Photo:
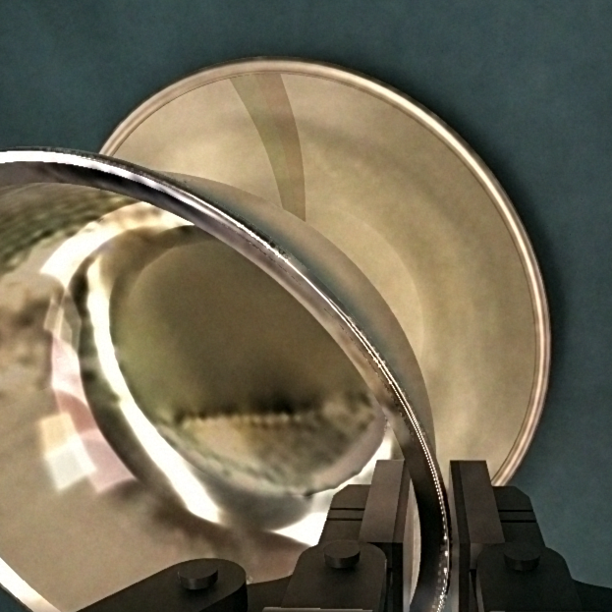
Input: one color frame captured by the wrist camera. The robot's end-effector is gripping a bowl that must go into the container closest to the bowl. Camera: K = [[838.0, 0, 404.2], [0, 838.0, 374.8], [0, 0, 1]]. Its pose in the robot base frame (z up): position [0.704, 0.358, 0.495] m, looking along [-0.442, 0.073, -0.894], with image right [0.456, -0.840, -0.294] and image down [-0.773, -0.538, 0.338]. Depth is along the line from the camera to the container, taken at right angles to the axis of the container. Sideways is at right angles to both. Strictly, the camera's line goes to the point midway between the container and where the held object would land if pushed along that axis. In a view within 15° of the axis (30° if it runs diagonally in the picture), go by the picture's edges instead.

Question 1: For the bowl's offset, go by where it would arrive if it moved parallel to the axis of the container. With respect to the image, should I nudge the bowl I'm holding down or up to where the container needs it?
up

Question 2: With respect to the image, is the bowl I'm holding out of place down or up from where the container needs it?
down

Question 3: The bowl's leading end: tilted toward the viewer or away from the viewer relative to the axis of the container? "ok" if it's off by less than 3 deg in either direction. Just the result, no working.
toward

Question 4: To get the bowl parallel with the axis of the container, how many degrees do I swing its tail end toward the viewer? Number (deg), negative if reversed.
9

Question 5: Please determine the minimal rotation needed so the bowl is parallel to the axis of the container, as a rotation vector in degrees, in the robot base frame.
[-2, 10, 0]

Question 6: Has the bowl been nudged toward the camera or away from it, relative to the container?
Away from it

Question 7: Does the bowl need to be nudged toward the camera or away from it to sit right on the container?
Toward it

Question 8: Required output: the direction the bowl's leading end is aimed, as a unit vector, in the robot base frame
[0.18, 0.03, -0.98]

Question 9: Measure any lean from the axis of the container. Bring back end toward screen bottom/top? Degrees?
Toward screen top, 6°

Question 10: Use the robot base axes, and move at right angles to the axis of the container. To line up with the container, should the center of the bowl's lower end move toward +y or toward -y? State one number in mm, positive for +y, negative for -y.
0

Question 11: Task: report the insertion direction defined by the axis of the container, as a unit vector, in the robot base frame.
[0.00, 0.00, -1.00]

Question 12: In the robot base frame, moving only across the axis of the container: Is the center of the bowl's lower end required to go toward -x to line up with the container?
no

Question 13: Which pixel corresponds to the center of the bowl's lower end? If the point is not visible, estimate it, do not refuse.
(245, 370)

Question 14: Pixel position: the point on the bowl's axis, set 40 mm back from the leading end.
(144, 469)

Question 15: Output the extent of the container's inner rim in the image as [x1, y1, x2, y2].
[72, 72, 535, 552]

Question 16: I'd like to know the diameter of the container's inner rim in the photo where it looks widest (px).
506 px

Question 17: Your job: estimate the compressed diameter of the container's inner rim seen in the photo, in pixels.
433 px

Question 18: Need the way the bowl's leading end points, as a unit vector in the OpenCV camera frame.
[0.34, -0.49, 0.80]

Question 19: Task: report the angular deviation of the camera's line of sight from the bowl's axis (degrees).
43 deg

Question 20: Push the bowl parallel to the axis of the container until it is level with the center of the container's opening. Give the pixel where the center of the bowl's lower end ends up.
(286, 341)

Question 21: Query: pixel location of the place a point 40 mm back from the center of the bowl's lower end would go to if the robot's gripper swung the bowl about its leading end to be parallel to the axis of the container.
(148, 439)
